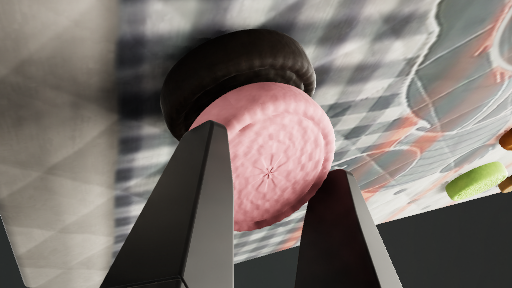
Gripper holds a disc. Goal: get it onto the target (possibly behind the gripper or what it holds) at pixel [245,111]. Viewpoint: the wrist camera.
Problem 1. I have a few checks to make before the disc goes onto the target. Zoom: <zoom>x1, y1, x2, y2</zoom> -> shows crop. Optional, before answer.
<zoom>70, 0, 340, 270</zoom>
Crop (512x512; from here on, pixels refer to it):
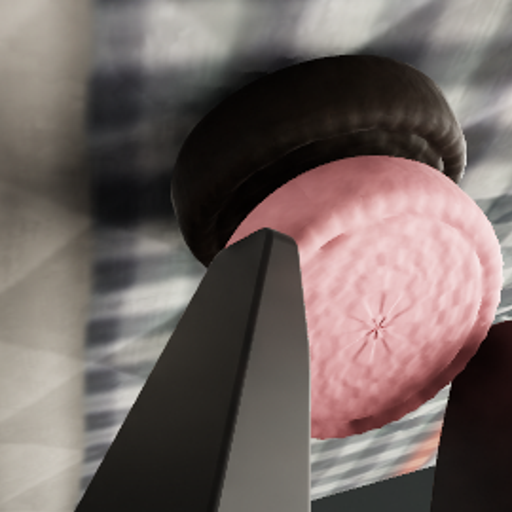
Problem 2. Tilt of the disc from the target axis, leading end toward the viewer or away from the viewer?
Away
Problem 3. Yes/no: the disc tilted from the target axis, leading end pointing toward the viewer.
No
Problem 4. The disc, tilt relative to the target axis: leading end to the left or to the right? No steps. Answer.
Left
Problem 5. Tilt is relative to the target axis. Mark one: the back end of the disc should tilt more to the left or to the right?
left
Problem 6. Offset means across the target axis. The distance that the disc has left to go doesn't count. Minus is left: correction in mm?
2 mm
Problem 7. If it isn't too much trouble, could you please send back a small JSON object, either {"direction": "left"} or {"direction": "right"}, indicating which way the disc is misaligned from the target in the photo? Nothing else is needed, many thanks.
{"direction": "left"}
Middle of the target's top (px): (333, 212)
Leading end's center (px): (344, 284)
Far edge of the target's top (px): (354, 271)
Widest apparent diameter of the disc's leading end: 293 px
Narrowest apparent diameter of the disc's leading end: 214 px
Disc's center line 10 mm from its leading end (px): (376, 327)
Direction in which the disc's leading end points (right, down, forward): [-0.42, -0.53, 0.73]
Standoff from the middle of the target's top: 11 mm
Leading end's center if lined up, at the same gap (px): (359, 279)
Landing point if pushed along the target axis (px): (318, 217)
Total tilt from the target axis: 26°
